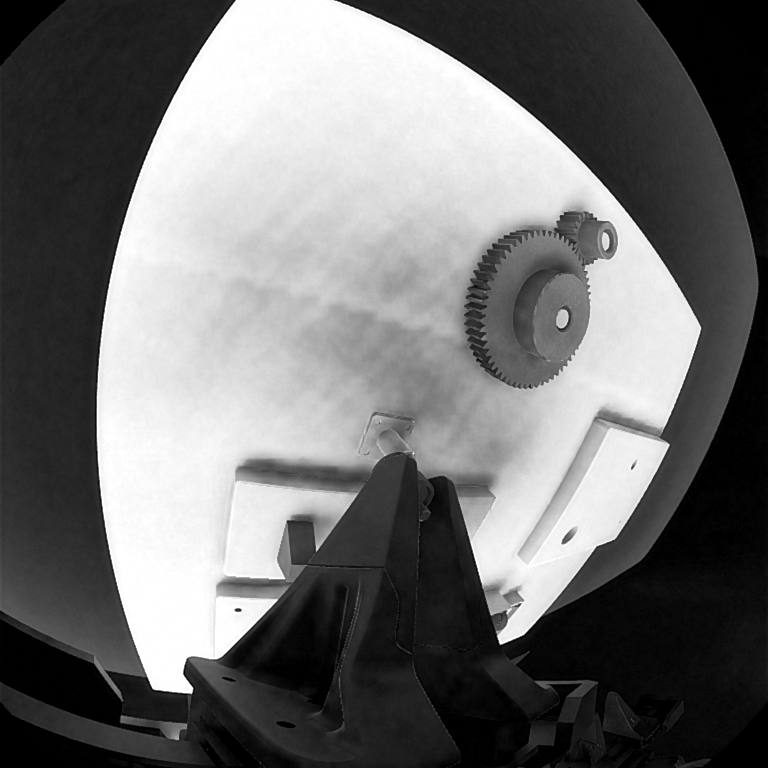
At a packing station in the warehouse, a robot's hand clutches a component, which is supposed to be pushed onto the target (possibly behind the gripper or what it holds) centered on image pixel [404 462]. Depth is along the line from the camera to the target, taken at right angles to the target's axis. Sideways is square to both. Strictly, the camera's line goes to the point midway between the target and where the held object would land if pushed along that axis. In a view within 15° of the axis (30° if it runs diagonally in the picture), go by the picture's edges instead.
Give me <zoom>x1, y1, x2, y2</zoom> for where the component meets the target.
<zoom>350, 420, 460, 530</zoom>
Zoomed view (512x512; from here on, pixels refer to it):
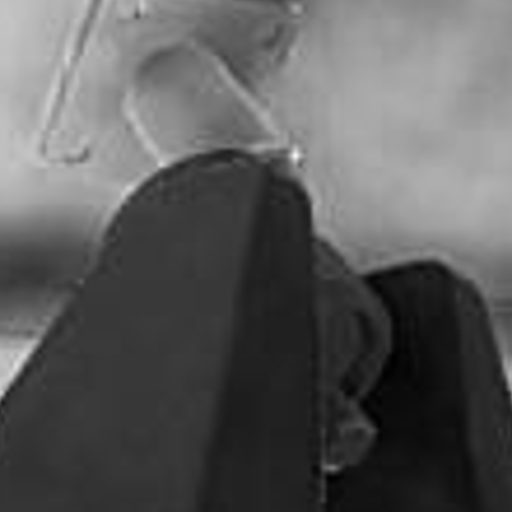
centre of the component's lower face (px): [199, 237]
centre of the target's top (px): [254, 195]
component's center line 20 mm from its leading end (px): [331, 424]
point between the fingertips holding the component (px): [290, 226]
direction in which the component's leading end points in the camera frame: [-0.36, -0.35, 0.86]
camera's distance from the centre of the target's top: 11.3 cm
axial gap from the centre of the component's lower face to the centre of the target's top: 3.1 mm
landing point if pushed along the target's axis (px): [181, 212]

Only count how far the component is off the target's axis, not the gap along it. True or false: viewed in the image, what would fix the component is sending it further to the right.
True

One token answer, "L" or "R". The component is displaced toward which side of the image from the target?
L
